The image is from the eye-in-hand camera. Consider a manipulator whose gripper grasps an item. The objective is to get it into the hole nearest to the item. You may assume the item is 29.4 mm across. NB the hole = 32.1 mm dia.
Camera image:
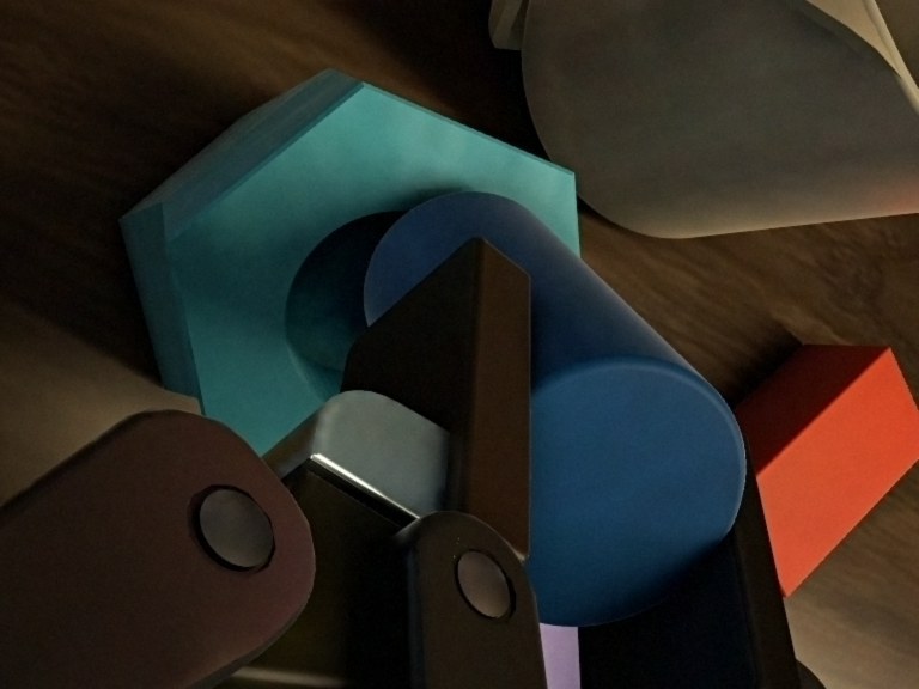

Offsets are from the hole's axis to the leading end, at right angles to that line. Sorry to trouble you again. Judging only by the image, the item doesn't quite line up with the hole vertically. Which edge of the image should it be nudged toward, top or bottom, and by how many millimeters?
Bottom, 4.7 mm

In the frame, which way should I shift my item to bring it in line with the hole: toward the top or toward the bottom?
bottom

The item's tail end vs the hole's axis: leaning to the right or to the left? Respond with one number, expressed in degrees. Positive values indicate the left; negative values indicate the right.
3

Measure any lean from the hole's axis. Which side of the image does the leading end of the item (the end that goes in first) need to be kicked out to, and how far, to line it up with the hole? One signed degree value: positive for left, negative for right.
3°

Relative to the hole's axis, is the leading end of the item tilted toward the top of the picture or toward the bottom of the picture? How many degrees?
Up, 4°

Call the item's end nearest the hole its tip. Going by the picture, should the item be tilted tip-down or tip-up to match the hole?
tip-down
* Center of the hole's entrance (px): (394, 319)
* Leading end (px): (464, 289)
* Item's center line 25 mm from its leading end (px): (509, 358)
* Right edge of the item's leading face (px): (562, 284)
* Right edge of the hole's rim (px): (499, 311)
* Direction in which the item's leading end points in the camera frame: [-0.22, -0.38, 0.90]
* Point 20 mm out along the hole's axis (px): (428, 363)
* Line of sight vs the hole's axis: 21°
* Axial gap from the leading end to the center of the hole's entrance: 3.5 mm
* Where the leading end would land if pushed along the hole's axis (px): (457, 283)
